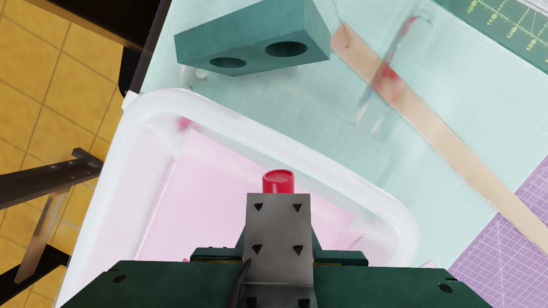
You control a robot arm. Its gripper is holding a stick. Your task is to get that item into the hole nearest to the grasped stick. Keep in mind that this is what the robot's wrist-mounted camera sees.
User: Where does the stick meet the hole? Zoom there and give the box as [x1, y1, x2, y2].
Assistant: [130, 10, 380, 260]
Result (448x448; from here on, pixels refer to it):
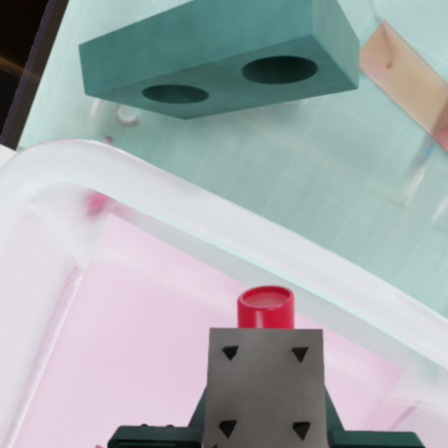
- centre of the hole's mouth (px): x=279, y=71
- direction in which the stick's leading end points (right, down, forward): [-0.05, -0.96, -0.28]
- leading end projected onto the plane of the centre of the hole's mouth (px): x=257, y=79
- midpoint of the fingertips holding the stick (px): x=266, y=367
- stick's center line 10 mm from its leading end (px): x=267, y=314

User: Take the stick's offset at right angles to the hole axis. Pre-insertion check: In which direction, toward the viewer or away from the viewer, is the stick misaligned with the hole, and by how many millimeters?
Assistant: Away from the viewer, 8 mm

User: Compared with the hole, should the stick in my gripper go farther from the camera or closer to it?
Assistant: It should go closer to the camera.
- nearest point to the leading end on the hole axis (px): x=285, y=300

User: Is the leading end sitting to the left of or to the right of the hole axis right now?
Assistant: left

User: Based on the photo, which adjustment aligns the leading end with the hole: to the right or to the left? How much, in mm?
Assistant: right, 9 mm

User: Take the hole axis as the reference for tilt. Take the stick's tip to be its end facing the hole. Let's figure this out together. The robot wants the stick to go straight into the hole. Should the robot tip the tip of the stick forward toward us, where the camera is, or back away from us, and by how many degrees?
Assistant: Back away from us, 5 degrees.

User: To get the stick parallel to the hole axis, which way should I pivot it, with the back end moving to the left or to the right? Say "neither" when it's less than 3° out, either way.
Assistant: neither
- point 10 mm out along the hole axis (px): x=280, y=99
